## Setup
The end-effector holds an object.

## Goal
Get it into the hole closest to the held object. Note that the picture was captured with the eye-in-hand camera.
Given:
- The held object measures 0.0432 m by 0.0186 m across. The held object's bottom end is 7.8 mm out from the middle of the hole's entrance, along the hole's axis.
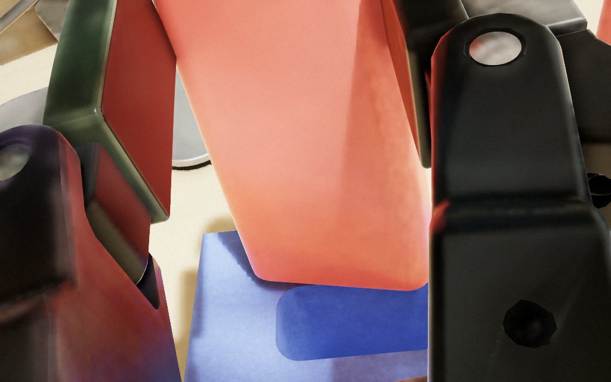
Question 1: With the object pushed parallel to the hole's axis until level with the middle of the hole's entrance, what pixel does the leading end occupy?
(345, 275)
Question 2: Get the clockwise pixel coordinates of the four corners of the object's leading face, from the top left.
(267, 221), (438, 228), (430, 293), (247, 280)
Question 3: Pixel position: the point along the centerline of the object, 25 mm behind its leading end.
(322, 181)
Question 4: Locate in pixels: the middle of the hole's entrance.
(372, 314)
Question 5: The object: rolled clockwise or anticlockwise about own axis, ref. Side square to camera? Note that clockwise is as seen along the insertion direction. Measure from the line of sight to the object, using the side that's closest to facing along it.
Clockwise
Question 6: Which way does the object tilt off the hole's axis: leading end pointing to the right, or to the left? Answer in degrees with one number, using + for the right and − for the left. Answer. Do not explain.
+4
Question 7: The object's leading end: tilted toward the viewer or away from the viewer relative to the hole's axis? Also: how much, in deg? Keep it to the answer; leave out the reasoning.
1 degree away
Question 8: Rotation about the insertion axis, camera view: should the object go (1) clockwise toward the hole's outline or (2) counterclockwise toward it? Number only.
2
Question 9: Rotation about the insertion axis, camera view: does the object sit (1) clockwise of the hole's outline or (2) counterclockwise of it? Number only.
1
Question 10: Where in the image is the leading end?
(342, 254)
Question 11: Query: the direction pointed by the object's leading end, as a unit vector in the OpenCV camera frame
[0.21, 0.69, 0.70]
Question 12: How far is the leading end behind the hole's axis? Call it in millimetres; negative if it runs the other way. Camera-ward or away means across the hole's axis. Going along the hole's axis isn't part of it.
+12.5
